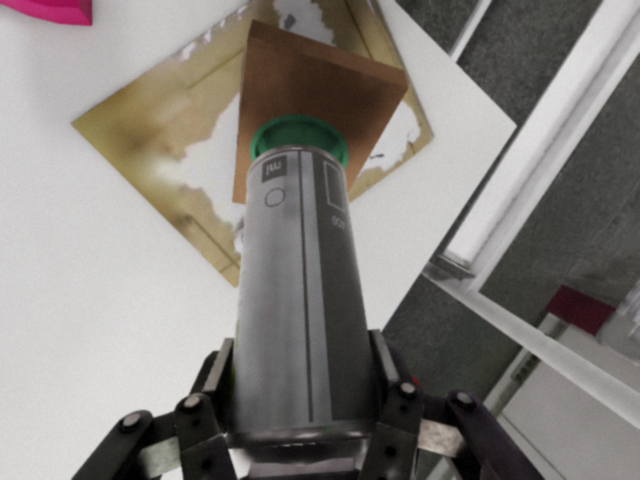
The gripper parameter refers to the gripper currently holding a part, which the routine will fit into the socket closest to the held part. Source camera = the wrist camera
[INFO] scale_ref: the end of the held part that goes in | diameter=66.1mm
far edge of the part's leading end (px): (295, 213)
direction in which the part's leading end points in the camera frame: [-0.07, -0.84, 0.53]
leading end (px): (296, 183)
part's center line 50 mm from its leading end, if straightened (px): (292, 247)
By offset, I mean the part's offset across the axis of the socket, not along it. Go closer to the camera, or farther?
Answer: Farther.
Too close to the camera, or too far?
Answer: Too close.
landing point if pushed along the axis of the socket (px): (299, 146)
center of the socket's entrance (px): (299, 157)
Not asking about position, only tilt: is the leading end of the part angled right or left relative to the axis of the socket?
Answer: left
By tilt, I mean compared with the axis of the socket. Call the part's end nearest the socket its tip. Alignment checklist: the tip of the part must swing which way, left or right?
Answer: right
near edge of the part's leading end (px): (299, 144)
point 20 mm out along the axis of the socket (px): (298, 176)
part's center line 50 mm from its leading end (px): (299, 247)
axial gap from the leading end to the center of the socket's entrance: 36.7 mm
